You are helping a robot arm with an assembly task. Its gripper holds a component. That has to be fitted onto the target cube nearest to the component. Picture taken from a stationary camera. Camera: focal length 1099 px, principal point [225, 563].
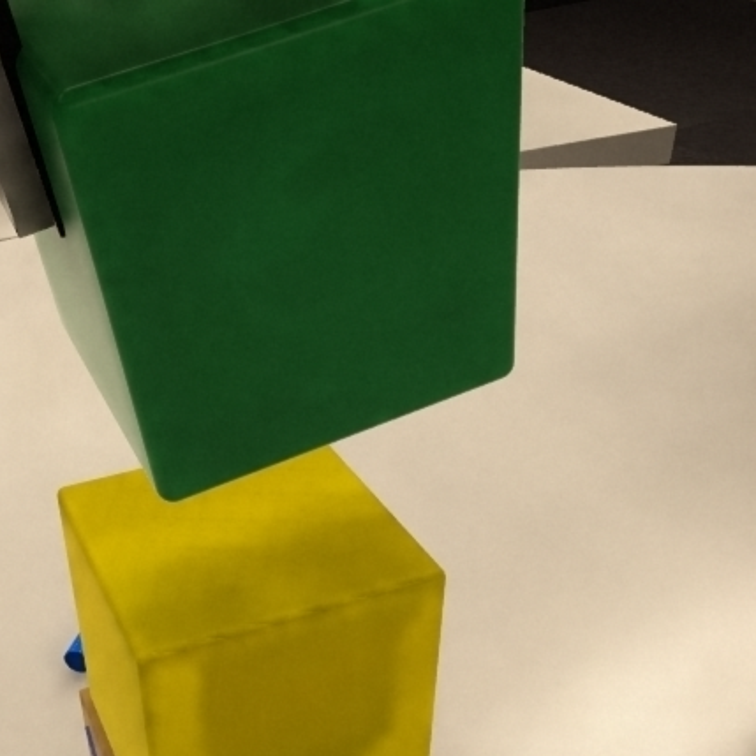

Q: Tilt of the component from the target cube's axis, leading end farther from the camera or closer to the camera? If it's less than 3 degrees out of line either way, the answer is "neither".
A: farther

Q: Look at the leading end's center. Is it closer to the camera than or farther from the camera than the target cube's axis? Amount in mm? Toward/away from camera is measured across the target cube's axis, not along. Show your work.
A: Leading end at [271, 351], target cube at [238, 525]
Gap along the axis ≈ 33.2 mm
Pushed straight on, it lands at [276, 543]
Its miss has a component of 19.9 px closer to the camera
Scale that way ≈ 3.62 px/mm
Offset = 19.9 / 3.62 = 5.5 mm
=> 5.5 mm closer

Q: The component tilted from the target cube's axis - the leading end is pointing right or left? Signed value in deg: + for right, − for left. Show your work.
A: Leading end at [271, 351]
30 mm back along its center line: [239, 143]
If it were straight, that would be at [266, 129]
The difference has a component of 27.9 px left
At about 8.19 px/mm, that's 27.9 / 8.19 = 3.4 mm
Its top leans asin(3.4 / 30) = 7° that way, so its leading end points right
=> 7

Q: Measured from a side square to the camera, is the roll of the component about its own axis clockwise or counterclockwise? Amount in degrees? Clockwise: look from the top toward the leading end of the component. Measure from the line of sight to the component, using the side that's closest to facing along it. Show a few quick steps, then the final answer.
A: Across its leading end, its midline runs from [108, 410] to [426, 295]
Square to the camera, that would run from [101, 380] to [445, 322]
So it's rolled about 18° counterclockwise
=> 18 degrees counterclockwise
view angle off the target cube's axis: 55 degrees
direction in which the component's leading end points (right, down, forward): [0.16, 0.71, 0.69]
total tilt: 10 degrees
